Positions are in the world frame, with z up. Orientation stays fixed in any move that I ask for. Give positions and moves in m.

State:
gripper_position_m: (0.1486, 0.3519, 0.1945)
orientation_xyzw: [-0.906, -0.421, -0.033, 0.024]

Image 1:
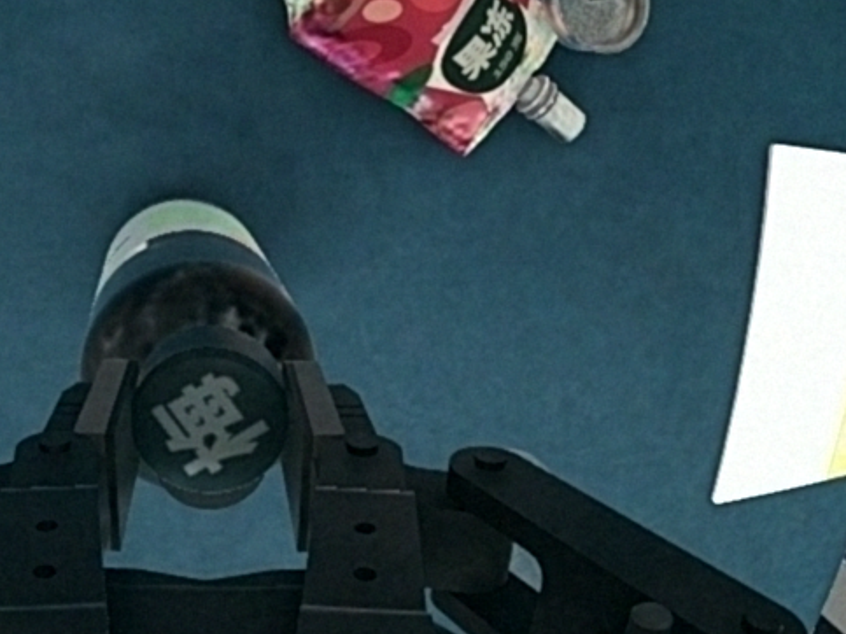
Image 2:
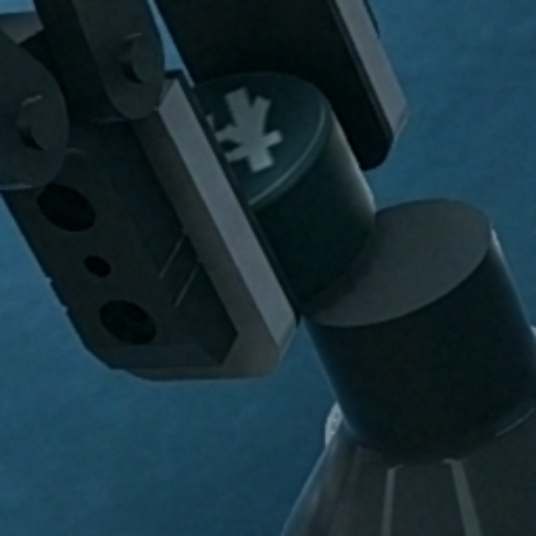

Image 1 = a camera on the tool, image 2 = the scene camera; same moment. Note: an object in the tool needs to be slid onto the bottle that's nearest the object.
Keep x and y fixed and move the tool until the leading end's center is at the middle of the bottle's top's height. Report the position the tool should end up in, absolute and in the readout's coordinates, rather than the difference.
(0.1486, 0.3519, 0.1912)

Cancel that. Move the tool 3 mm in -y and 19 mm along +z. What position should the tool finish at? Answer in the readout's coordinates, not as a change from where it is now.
(0.1486, 0.3489, 0.2135)
